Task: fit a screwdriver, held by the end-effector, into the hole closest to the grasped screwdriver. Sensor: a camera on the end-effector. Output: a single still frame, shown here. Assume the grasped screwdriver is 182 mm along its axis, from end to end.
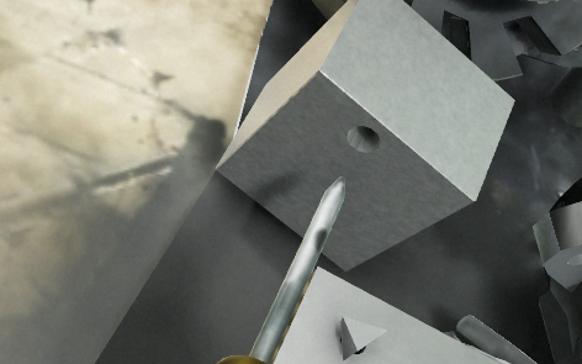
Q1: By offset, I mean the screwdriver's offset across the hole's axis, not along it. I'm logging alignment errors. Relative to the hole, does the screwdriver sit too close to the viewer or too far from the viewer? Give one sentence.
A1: It sits too close to the viewer.

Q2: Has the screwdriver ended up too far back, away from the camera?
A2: No

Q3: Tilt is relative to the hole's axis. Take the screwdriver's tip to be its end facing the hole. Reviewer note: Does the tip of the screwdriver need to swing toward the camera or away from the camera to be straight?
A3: The tip needs to swing 9° toward the camera.

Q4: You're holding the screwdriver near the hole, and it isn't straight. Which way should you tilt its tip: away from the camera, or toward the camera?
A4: toward
